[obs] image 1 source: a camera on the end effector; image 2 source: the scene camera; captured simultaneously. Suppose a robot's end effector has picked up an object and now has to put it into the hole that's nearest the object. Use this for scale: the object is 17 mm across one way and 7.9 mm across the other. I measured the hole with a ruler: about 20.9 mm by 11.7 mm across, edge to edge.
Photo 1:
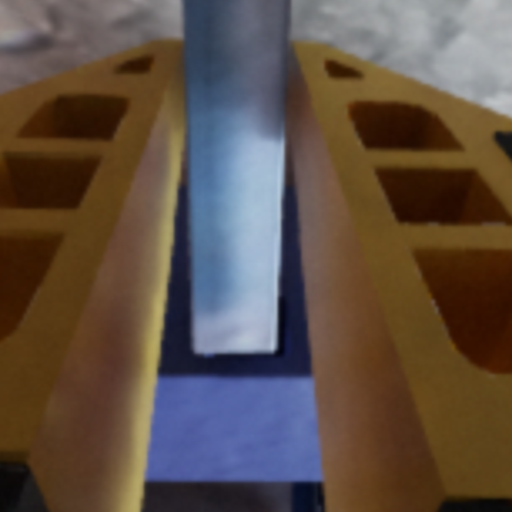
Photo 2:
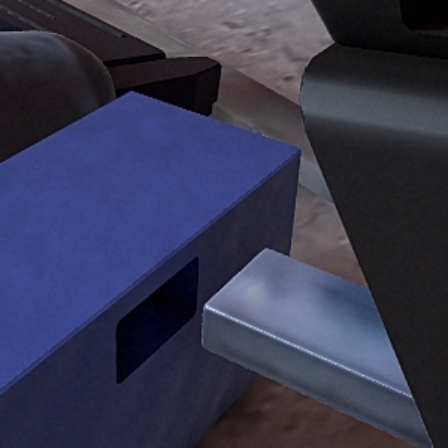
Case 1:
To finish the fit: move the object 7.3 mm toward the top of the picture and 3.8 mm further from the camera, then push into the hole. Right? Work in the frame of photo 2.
No. That move goes the wrong way. Shift the object 7.3 mm toward the bottom of the picture and 3.8 mm further from the camera. Then slide it straight in.
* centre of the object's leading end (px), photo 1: (233, 332)
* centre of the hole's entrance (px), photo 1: (243, 324)
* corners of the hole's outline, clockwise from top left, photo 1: (200, 296), (286, 297), (291, 355), (196, 355)
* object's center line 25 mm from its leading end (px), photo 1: (234, 244)
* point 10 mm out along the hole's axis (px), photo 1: (243, 294)
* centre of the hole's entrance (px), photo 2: (159, 318)
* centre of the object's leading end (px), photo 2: (233, 295)
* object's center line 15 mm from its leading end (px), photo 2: (326, 335)
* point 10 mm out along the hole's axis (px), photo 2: (216, 343)
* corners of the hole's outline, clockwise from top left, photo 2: (115, 323), (199, 253), (196, 314), (116, 387)
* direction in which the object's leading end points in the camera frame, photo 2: [-0.86, -0.34, 0.38]
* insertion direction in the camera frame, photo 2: [-0.87, -0.33, 0.38]
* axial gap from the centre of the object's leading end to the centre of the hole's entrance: 11.0 mm
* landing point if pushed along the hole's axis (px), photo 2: (168, 268)
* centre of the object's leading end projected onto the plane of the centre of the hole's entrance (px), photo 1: (234, 366)
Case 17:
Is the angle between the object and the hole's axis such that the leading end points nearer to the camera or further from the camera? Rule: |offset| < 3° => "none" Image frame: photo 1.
none
